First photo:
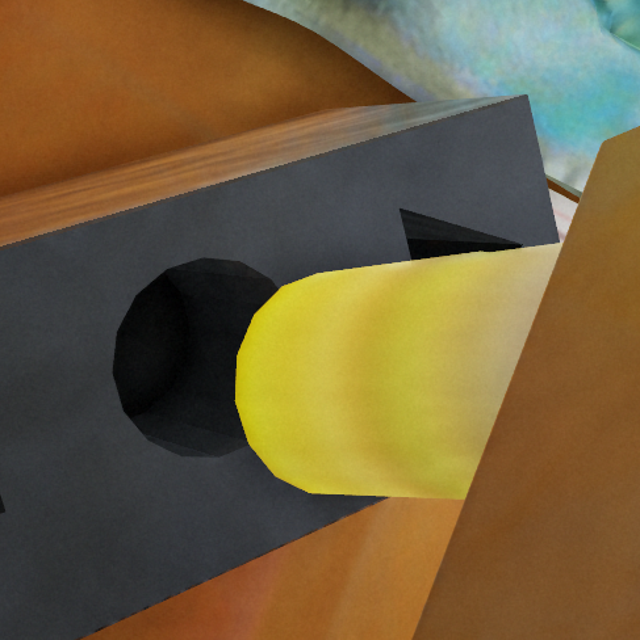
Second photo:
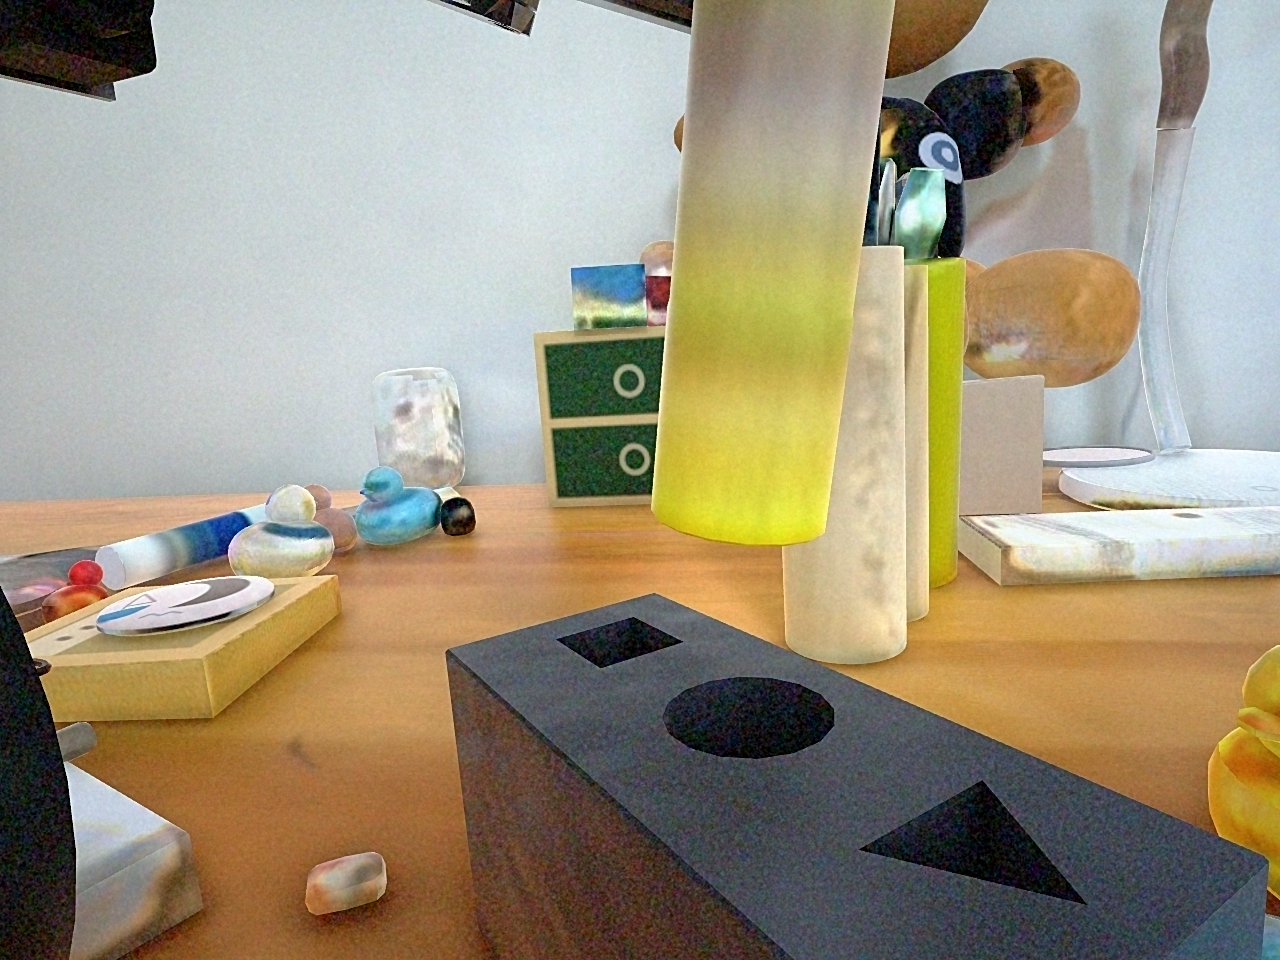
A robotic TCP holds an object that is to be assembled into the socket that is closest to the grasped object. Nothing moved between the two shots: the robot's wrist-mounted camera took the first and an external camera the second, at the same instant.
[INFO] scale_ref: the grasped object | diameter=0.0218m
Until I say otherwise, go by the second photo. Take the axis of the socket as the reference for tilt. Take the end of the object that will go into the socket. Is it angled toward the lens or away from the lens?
Away from the lens
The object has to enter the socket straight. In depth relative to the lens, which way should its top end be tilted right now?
Away from the lens
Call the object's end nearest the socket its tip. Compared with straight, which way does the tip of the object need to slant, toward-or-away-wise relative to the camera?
Toward the camera
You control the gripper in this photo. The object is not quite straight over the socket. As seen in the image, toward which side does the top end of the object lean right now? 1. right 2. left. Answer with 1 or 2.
1
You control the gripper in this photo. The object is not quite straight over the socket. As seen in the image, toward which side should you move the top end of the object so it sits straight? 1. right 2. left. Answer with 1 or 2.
2
